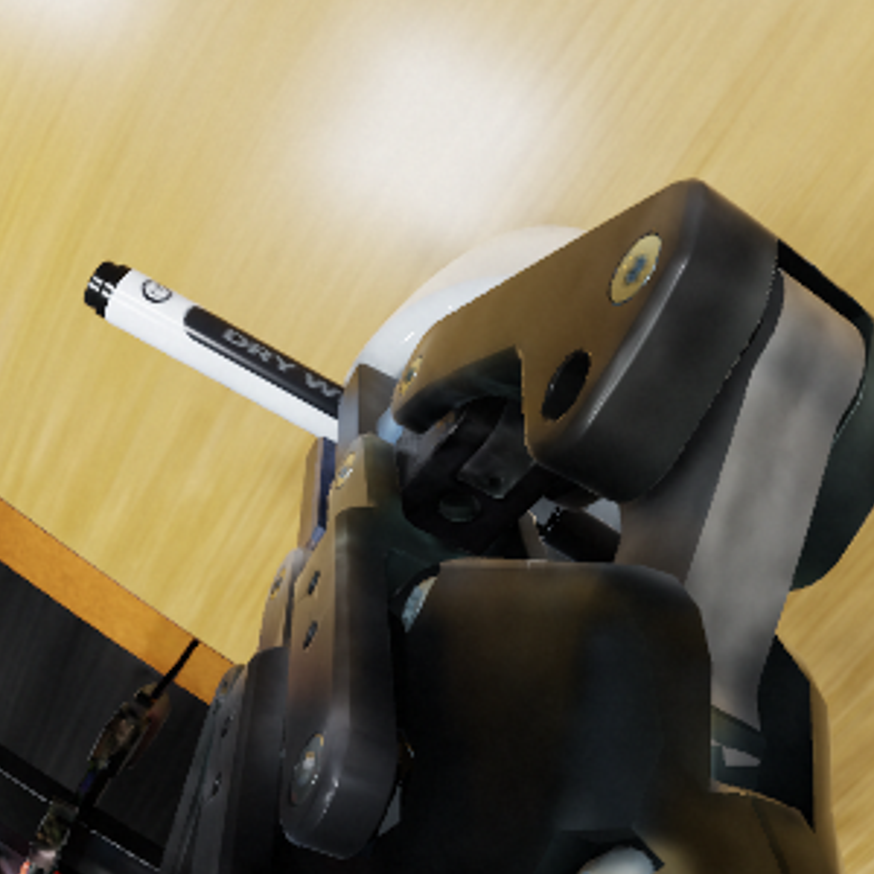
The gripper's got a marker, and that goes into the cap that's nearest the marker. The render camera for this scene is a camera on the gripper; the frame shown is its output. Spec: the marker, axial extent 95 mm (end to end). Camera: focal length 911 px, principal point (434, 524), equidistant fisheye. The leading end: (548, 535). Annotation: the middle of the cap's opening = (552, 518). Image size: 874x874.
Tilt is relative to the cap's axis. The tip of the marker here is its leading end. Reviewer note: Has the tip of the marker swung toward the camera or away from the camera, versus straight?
The tip has swung 7.9° away from the camera.
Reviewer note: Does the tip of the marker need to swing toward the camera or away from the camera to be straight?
The tip needs to swing 7.9° toward the camera.
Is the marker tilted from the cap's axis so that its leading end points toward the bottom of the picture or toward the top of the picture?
up
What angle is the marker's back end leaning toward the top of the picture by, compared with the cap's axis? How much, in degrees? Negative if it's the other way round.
-1.6
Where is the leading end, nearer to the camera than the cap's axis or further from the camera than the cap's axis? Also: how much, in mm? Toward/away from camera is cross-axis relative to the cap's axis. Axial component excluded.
Can't tell exactly from this view: probably between 15.0 mm nearer and 2.0 mm further. I'd look again from closer, or from another side.
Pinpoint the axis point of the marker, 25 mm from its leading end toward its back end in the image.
(432, 469)
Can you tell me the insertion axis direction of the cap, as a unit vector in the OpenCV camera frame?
[0.86, 0.52, 0.03]
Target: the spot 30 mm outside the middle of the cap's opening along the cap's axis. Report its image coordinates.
(419, 438)
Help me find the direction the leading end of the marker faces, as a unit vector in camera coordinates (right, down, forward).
[0.86, 0.48, 0.17]
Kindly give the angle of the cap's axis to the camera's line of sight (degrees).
81.9
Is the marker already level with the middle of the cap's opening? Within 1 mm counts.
yes
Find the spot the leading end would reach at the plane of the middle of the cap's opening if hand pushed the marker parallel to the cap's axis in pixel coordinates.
(549, 535)
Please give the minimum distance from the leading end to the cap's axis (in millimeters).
8.7
